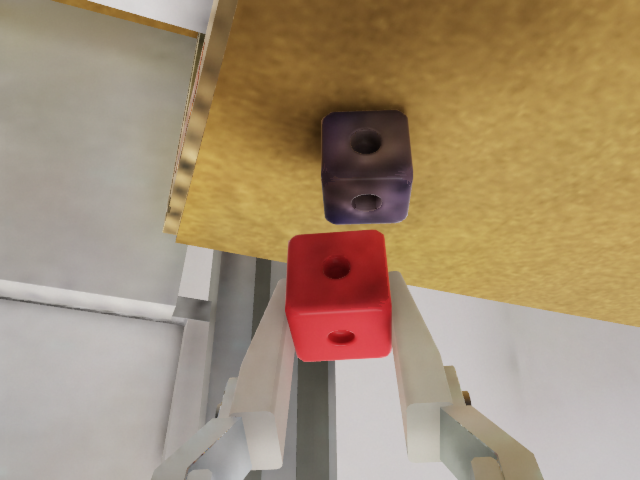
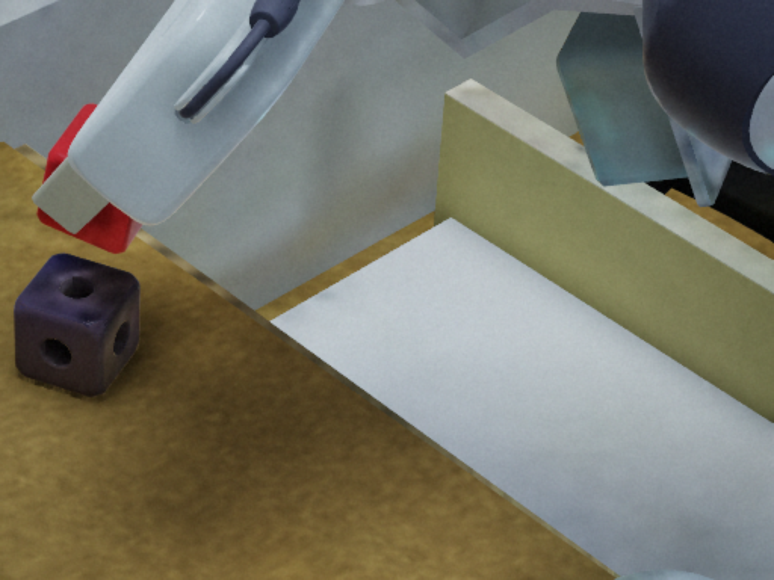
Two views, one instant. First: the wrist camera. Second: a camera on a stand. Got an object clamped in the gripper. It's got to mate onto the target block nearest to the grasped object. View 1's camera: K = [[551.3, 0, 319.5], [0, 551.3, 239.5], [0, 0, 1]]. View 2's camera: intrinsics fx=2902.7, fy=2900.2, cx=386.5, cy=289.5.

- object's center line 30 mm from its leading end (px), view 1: (341,329)
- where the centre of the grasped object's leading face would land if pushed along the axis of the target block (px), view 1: (337,202)
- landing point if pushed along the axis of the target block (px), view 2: (96,269)
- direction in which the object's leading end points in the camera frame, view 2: [-0.22, 0.70, 0.68]
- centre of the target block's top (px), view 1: (366,203)
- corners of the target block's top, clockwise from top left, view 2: (55,247), (140,273), (99,327), (12,300)
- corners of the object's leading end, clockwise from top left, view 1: (288,232), (382,225), (383,282), (300,287)
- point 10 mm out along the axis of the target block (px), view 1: (368,225)
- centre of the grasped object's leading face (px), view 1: (338,258)

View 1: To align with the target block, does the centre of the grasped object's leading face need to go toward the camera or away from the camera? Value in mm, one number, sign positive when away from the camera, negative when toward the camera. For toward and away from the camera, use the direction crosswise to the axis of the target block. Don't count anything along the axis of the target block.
2.0

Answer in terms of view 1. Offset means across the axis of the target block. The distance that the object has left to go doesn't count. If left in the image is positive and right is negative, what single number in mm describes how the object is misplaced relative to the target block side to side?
+11.3 mm

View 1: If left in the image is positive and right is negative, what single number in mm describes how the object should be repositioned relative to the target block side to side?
-11.3 mm
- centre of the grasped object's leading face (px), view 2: (96,213)

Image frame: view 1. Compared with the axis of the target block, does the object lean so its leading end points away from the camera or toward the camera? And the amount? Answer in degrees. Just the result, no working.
away, 10°

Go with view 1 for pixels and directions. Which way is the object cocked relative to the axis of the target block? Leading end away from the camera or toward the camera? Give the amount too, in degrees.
away, 10°
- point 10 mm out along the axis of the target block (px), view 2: (77,264)
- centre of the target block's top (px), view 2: (77,286)

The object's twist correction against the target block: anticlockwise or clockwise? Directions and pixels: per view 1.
The twist correction is clockwise.
